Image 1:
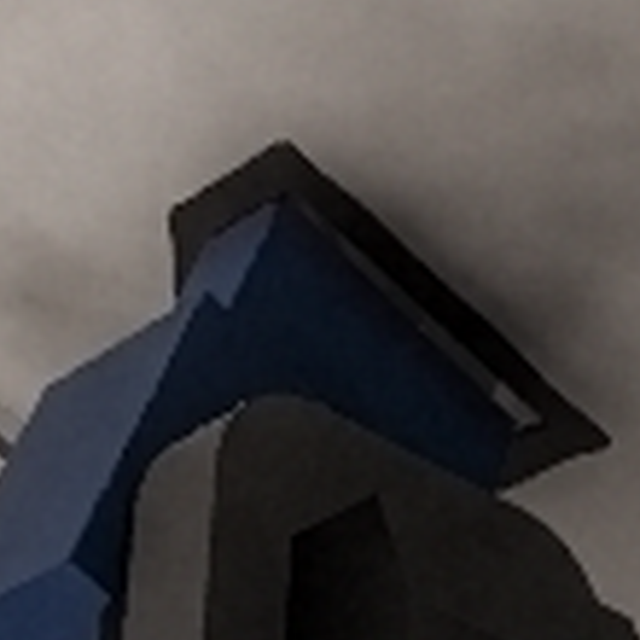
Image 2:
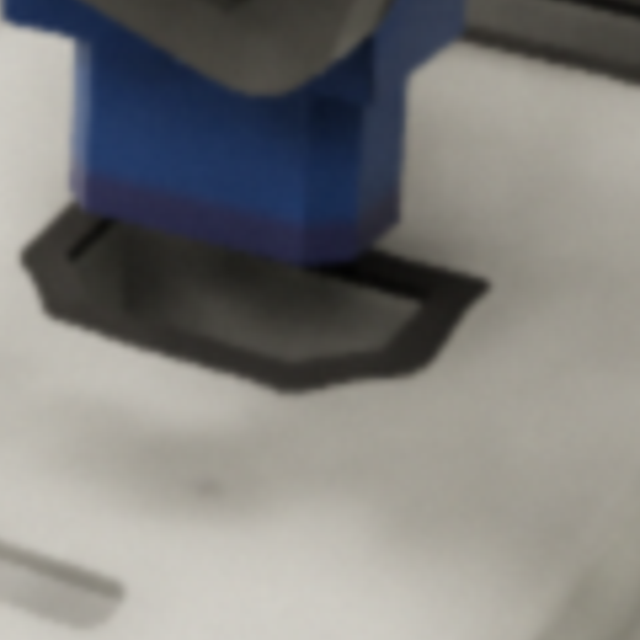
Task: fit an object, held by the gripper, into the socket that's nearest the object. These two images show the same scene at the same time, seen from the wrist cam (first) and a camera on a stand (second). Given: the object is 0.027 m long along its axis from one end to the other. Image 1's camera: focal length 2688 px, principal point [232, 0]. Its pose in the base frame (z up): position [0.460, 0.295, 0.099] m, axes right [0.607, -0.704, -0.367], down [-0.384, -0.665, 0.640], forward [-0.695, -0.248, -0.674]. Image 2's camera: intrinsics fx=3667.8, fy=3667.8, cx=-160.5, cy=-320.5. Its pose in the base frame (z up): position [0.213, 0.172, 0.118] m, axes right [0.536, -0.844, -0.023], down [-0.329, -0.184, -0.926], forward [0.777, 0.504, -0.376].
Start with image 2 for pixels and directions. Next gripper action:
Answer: Tilt the object's back end 7° towards the camera, pivoting on its leading end. Move the object 3 mm towards the camera. Then push it straight in.
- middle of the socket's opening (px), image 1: [356, 336]
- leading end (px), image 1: [349, 340]
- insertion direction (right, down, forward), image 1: [0.37, -0.64, 0.67]
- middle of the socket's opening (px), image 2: [228, 286]
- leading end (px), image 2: [224, 212]
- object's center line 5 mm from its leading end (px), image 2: [227, 124]
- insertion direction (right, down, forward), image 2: [0.02, 0.93, 0.38]
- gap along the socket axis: 3 mm
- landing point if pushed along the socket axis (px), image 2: [223, 256]
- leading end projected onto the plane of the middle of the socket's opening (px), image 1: [367, 300]
